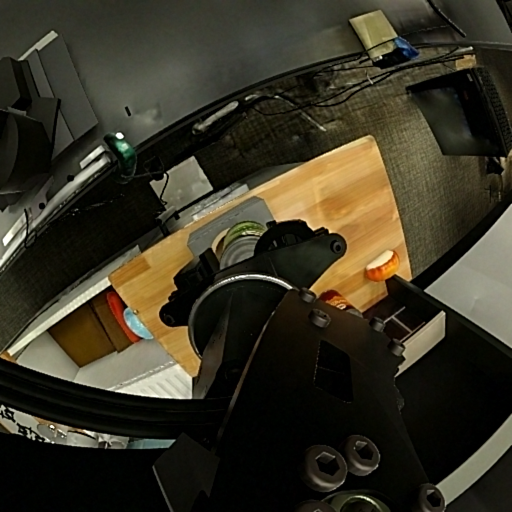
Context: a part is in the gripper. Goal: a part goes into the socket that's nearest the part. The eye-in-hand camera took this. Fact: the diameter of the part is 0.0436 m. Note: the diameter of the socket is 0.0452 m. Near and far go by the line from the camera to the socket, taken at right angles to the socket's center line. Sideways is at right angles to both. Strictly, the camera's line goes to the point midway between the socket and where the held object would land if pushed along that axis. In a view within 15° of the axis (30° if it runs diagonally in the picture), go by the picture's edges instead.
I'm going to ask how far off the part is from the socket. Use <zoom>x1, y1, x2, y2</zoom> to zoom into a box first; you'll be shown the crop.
<zoom>180, 170, 300, 290</zoom>
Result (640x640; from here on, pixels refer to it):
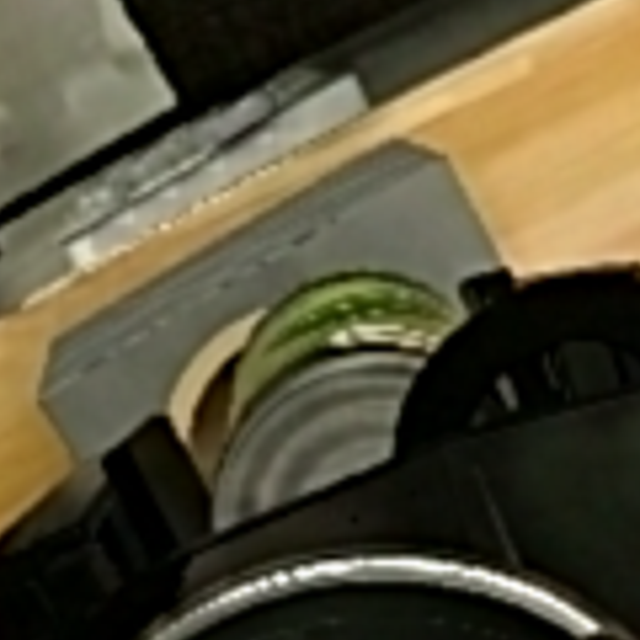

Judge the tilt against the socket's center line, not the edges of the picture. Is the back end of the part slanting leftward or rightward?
It slants leftward.

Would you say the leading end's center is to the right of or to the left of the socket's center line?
Right

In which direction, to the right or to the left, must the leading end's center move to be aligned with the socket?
Left

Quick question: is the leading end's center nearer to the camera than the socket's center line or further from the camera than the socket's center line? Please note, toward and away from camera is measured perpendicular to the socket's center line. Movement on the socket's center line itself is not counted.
Nearer

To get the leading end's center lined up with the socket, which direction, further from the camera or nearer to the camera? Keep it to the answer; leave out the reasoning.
Further

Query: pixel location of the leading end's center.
(361, 391)

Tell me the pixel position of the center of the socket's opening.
(309, 444)

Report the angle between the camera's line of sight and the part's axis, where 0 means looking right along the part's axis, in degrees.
16°

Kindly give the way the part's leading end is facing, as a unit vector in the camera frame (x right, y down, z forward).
[-0.07, -0.32, 0.94]

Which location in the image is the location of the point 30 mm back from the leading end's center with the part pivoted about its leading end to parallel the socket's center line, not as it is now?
(395, 442)

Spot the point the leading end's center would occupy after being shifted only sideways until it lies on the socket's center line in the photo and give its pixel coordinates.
(322, 471)
